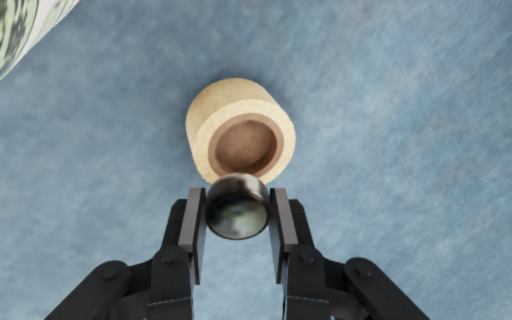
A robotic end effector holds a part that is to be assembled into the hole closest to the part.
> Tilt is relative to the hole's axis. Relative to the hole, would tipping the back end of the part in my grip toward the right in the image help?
Yes
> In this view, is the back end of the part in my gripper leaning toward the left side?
Yes
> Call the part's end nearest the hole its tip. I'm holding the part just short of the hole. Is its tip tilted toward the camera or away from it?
Away from the camera.
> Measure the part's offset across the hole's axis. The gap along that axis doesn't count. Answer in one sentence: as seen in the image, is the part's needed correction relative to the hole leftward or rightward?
Its needed correction is rightward.
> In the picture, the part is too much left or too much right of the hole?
Too much left
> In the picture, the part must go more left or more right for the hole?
More right
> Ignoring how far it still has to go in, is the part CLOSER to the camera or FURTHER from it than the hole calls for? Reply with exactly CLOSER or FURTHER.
FURTHER
